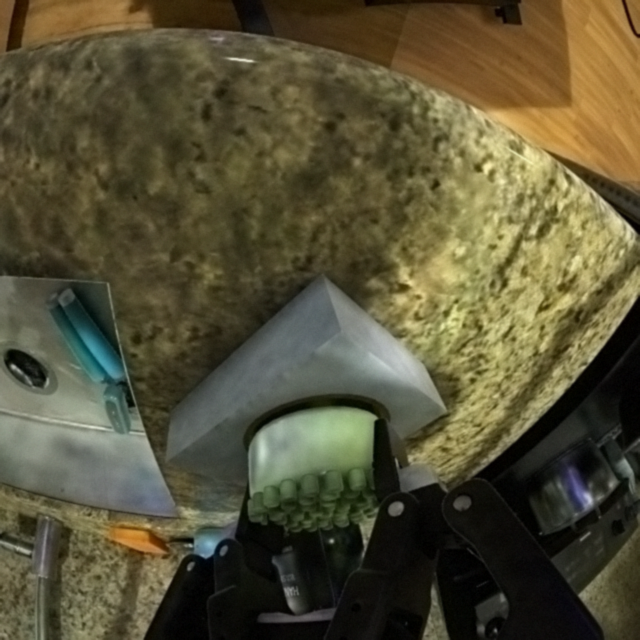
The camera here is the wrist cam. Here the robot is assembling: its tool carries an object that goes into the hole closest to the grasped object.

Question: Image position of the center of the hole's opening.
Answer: [318, 438]
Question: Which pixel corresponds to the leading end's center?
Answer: [318, 440]
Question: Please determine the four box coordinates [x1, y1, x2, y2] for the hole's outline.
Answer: [249, 398, 384, 466]
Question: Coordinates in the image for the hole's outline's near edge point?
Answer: [311, 400]
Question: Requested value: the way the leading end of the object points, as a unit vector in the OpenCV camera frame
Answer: [-0.15, -0.64, 0.76]
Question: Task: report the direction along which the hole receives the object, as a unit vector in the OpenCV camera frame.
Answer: [-0.18, -0.64, 0.75]
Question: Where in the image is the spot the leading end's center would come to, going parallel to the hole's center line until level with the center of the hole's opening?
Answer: [317, 436]
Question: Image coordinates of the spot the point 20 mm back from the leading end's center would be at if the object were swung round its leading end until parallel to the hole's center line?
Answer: [326, 481]
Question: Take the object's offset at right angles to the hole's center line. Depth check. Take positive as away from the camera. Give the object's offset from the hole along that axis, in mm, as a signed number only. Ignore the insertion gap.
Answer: -3
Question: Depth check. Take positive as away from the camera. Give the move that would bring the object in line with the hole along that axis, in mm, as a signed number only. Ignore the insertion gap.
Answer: +3
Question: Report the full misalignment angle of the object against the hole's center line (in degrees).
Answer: 2
